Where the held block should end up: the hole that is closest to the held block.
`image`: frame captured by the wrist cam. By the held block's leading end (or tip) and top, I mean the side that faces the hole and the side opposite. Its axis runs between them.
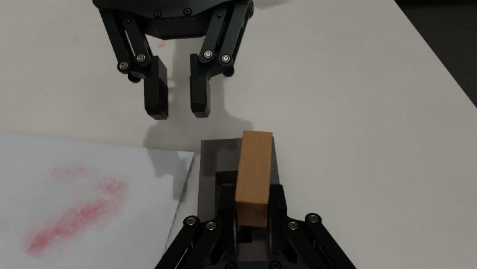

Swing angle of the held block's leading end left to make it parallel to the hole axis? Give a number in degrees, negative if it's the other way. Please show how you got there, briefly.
Leading end at (254, 190)
20 mm back along its center line: (254, 173)
If it were straight, that would be at (253, 171)
The difference has a component of 0.7 px right
At about 1.82 px/mm, that's 0.7 / 1.82 = 0.4 mm
Its top leans asin(0.4 / 20) = 1° that way, so its leading end points left
=> -1
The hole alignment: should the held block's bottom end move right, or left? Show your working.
Leading end at (254, 190), hole at (232, 204)
Gap along the axis ≈ 13.3 mm
Pushed straight in, it lands at (254, 201)
Its miss has a component of 22.3 px right
Scale that way ≈ 1.59 px/mm
Offset = 22.3 / 1.59 = 14.0 mm
=> left
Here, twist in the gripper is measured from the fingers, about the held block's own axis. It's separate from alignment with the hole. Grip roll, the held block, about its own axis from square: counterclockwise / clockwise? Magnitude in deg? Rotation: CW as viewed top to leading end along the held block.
clockwise, 6°
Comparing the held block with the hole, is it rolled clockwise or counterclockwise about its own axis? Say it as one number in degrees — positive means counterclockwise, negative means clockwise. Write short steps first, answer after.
Across its leading end, its midline runs from (240, 189) to (268, 191)
Matched to the hole, that would run from (240, 191) to (268, 189)
So it's rolled about 8° clockwise
=> -8
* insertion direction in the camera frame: [0.05, 0.64, 0.76]
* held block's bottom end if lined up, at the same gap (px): (230, 193)
